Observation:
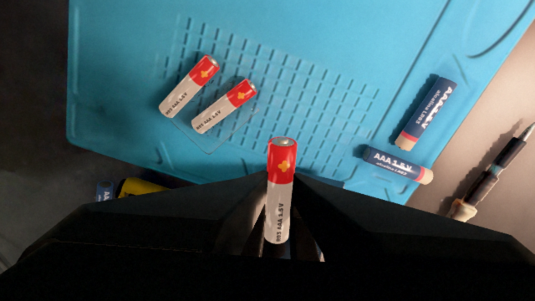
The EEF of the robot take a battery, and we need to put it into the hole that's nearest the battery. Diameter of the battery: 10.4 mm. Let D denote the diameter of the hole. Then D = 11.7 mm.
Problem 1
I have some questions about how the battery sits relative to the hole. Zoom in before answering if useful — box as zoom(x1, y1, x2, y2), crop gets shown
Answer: zoom(190, 150, 340, 300)
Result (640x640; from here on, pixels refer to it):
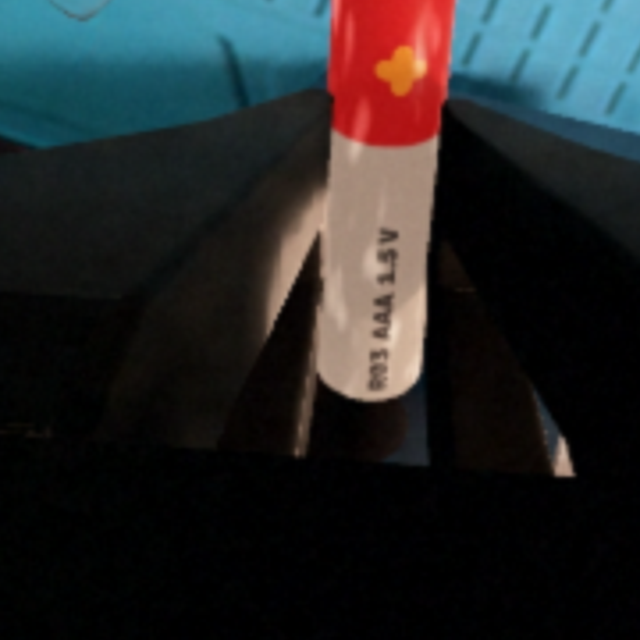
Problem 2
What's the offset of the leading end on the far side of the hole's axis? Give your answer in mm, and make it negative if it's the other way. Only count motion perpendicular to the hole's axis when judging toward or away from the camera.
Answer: 4.6
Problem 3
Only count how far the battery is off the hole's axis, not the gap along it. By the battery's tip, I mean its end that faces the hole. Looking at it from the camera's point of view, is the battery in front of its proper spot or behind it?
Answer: behind
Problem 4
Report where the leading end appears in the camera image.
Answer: (367,366)
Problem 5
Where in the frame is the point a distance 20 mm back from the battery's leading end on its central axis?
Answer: (379,196)
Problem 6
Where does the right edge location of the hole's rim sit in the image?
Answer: (408,425)
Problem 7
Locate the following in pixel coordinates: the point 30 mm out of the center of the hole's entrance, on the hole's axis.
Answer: (363,153)
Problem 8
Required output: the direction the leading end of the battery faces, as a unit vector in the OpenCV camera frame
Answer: [-0.04, 0.91, 0.41]
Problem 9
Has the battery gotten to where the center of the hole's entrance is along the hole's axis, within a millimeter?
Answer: no
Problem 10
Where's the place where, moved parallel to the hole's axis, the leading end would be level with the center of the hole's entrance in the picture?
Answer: (366,387)
